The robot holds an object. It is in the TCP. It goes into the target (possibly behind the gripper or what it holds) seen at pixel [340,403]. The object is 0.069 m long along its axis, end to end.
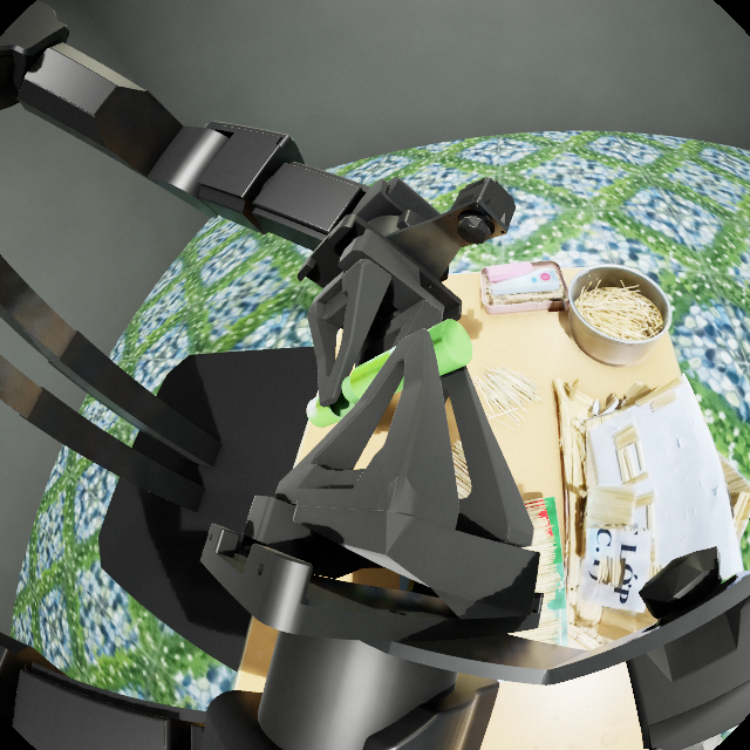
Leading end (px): (353, 389)
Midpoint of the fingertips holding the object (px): (432, 348)
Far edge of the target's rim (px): (351, 398)
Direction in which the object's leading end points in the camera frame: [-0.63, 0.30, 0.72]
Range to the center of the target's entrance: 19.5 cm
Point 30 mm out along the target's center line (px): (373, 388)
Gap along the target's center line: 18.1 mm
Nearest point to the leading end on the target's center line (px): (359, 394)
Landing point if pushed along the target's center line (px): (335, 398)
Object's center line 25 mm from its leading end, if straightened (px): (384, 374)
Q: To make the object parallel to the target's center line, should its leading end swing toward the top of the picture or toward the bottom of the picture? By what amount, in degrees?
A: 0.9 deg down
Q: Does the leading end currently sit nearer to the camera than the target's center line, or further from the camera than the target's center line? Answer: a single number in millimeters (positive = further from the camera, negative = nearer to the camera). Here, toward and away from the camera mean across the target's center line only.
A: -2.2
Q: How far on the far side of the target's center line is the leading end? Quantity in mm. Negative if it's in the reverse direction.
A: -2.2
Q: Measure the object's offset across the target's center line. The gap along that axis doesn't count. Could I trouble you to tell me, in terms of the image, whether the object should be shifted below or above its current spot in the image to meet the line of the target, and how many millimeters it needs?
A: Below, 3.5 mm
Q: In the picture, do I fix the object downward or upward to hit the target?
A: Fix it downward in the picture.
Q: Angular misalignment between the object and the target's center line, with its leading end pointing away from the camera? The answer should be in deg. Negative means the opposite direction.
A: -1.1
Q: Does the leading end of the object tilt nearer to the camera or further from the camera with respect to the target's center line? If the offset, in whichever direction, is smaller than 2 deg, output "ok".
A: ok
